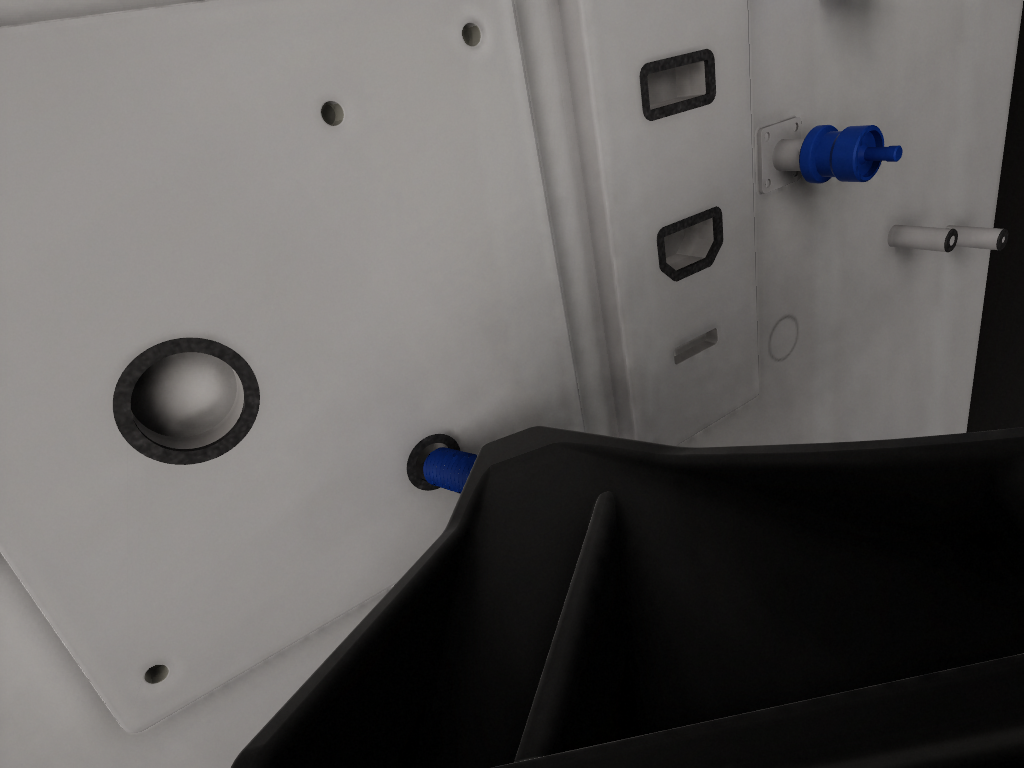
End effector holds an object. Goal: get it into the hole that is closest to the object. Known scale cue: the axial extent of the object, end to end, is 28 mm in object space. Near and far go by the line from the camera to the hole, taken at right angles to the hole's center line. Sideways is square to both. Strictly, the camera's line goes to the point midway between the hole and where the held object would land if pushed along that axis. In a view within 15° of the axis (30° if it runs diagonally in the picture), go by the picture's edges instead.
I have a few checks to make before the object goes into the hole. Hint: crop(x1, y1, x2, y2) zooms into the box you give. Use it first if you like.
crop(390, 430, 490, 530)
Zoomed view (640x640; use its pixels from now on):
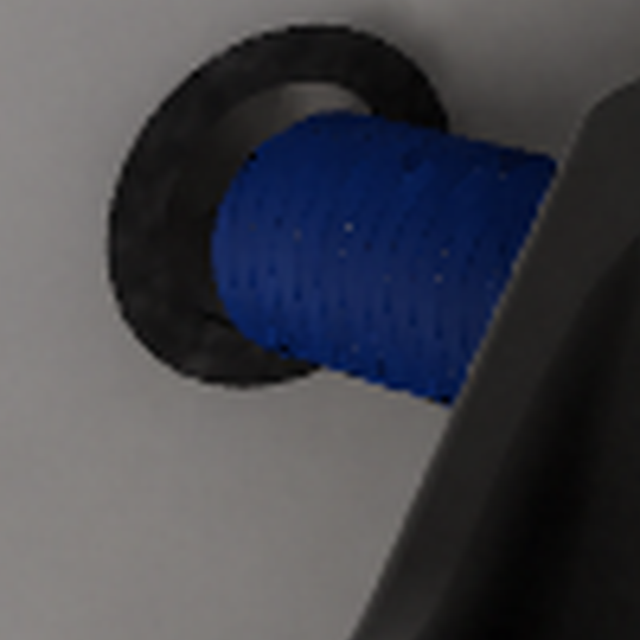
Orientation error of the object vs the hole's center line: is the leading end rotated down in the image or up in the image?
down
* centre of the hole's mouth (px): [285, 208]
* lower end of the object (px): [317, 232]
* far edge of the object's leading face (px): [400, 296]
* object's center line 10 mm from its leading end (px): [496, 281]
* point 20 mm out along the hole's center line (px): [596, 458]
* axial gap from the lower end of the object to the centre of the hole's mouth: 2.4 mm
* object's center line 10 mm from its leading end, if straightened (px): [467, 353]
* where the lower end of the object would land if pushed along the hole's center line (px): [284, 205]
